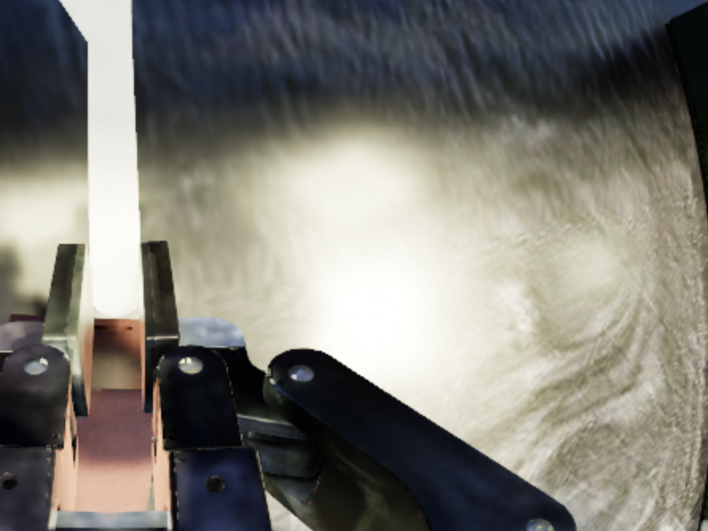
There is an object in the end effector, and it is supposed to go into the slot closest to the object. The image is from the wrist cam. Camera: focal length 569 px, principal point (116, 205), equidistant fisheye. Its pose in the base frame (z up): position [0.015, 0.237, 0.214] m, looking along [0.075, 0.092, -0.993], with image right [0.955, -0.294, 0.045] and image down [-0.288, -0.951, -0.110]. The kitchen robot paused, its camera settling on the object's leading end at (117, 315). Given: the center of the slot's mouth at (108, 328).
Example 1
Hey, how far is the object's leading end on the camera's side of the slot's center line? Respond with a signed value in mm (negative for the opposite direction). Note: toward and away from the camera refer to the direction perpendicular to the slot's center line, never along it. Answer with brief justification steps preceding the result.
Leading end at (117, 315), slot at (108, 328)
Gap along the axis ≈ 7.5 mm
Pushed straight in, it lands at (115, 337)
Its miss has a component of 9.1 px closer to the camera
Scale that way ≈ 2.35 px/mm
Offset = 9.1 / 2.35 = 3.9 mm
Final answer: +3.9

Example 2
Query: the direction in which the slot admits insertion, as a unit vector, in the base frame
[-0.28, -0.80, -0.54]

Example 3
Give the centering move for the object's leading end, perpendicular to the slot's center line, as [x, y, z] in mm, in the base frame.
[-1.1, 2.6, -3.4]
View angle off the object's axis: 53°
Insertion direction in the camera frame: [-0.06, 0.90, 0.44]
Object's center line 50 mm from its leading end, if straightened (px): (130, 126)
